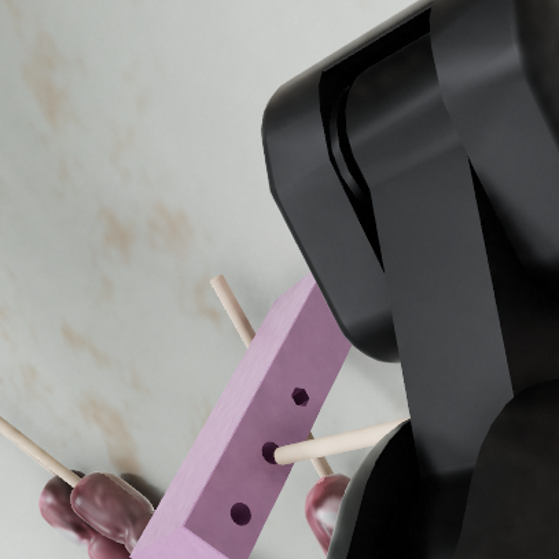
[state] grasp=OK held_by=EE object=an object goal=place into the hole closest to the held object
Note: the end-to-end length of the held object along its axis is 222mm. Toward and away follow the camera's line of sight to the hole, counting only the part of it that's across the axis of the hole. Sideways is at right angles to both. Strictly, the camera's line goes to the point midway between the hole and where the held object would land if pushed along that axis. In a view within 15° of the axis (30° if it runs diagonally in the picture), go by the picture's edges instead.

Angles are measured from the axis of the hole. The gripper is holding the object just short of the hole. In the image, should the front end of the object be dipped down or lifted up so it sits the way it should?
down
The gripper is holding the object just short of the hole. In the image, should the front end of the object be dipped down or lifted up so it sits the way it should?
down
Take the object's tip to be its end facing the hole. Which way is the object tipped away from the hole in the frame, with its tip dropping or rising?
rising
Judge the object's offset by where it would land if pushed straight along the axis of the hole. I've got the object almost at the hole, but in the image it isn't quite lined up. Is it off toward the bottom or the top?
bottom
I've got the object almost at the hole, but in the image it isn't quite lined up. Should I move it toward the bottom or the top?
top
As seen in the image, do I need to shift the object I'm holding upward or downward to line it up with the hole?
upward
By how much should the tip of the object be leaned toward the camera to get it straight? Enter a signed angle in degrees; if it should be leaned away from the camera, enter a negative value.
-2°
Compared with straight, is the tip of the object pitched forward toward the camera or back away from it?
The tip is pitched forward toward the camera.
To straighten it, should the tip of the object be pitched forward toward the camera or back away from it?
The tip should be pitched back away from the camera.
